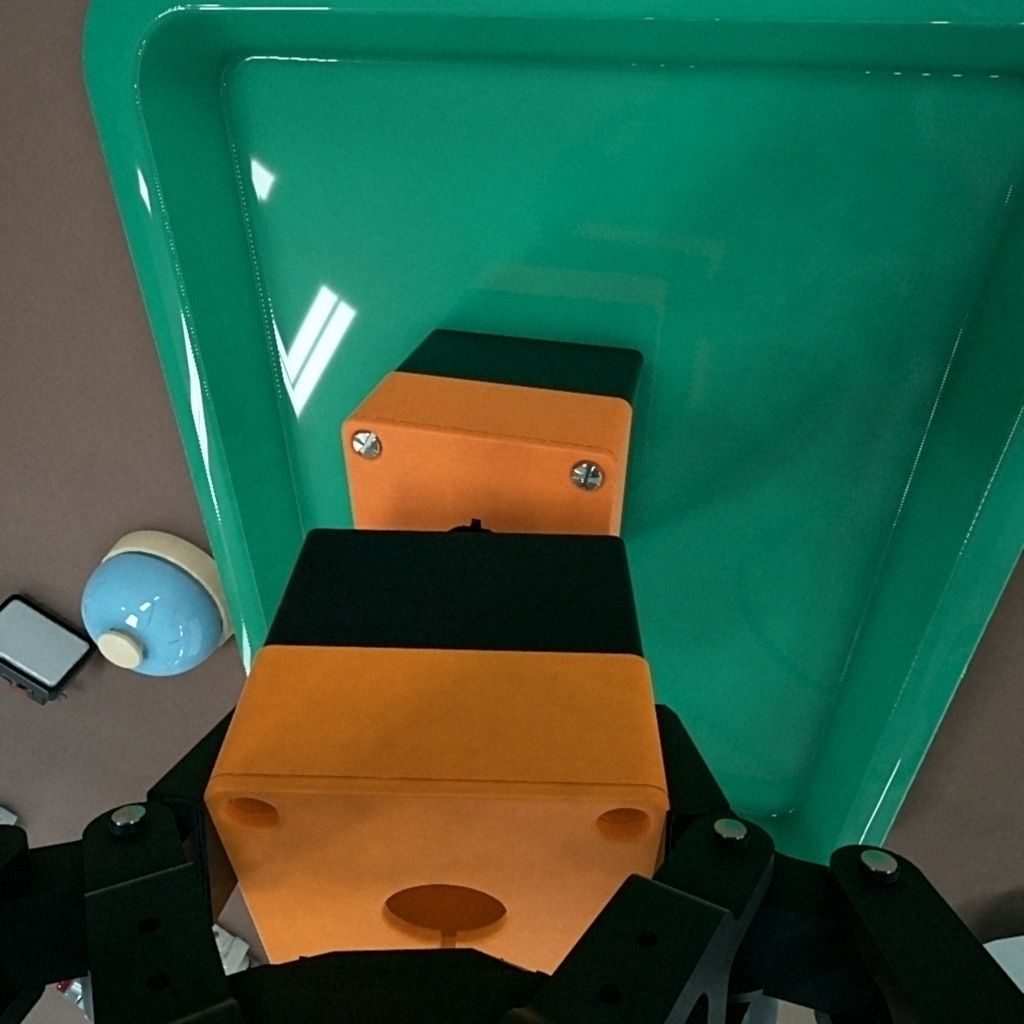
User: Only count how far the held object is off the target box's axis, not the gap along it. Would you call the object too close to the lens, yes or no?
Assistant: No
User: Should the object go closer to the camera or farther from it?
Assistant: Closer
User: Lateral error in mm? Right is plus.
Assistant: 7.7 mm
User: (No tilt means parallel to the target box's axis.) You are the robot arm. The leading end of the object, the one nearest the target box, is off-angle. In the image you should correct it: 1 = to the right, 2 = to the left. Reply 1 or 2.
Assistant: 1
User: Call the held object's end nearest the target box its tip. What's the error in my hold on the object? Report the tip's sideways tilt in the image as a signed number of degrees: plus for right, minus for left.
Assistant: -13°
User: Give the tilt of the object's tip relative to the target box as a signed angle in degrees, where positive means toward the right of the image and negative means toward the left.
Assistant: -13°
